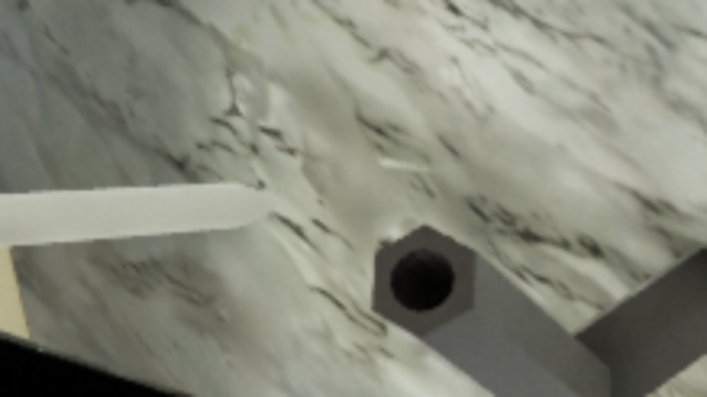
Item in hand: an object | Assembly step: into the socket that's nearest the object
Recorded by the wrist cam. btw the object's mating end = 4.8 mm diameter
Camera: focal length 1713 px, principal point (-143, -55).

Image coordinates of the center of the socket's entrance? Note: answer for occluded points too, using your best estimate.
(422, 280)
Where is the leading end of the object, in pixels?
(274, 202)
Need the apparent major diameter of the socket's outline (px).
65 px
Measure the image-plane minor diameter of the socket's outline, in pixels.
60 px
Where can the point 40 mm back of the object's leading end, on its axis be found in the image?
(56, 216)
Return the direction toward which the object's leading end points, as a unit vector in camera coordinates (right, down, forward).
[0.70, 0.07, 0.72]
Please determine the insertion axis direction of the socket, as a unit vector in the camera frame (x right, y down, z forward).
[0.61, 0.45, 0.65]
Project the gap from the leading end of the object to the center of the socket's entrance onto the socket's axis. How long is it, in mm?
34 mm
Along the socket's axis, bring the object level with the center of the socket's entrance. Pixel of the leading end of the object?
(398, 299)
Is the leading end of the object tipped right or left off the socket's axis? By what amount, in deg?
Right, 9.4 degrees
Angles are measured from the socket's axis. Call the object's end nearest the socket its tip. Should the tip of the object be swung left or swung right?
It should be swung left.
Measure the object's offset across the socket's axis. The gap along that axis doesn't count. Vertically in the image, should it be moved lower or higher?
Higher
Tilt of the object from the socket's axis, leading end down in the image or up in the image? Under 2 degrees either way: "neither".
Up
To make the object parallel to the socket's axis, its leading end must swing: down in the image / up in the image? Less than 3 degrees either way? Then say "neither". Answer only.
Down
